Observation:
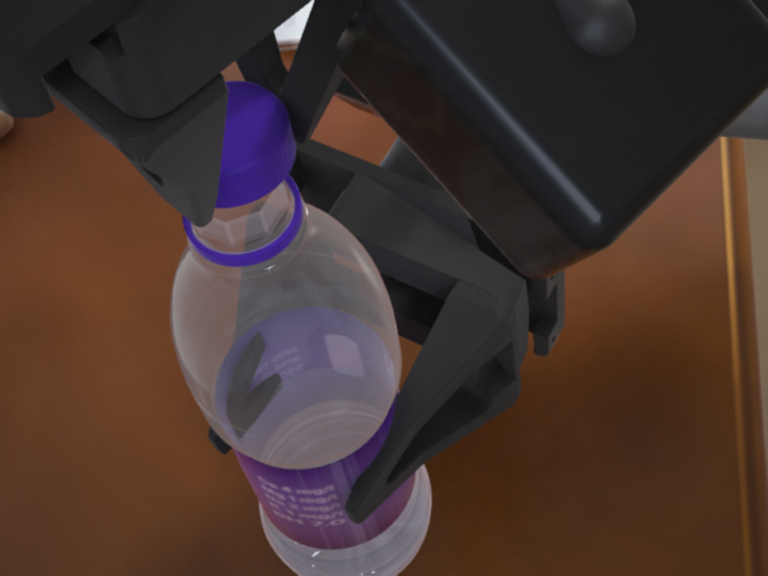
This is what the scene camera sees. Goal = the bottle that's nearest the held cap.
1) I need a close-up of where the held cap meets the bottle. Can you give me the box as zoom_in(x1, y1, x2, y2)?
zoom_in(160, 80, 350, 270)
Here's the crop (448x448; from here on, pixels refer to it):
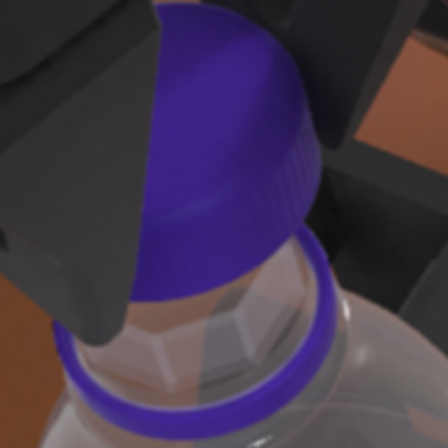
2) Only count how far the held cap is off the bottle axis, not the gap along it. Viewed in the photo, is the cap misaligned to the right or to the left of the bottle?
Right
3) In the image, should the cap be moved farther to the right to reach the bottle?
No
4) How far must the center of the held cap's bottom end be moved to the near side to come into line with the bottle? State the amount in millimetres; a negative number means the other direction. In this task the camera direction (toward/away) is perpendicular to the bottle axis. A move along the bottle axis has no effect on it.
1
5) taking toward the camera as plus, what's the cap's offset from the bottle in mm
-1 mm
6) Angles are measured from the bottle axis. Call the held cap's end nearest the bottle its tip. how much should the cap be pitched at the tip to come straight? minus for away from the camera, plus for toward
-4°
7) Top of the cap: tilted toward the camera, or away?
Away
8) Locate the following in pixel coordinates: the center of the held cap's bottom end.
(173, 187)
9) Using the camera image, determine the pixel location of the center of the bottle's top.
(170, 244)
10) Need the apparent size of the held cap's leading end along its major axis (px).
303 px
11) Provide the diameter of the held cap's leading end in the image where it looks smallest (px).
215 px
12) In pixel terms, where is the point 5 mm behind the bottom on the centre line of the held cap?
(160, 152)
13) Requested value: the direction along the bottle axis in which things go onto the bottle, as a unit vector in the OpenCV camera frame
[0.11, 0.53, 0.84]
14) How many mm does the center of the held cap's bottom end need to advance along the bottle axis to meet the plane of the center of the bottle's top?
7 mm
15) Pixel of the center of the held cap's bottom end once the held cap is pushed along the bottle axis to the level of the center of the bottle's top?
(188, 228)
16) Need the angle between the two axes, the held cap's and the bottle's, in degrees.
4 degrees
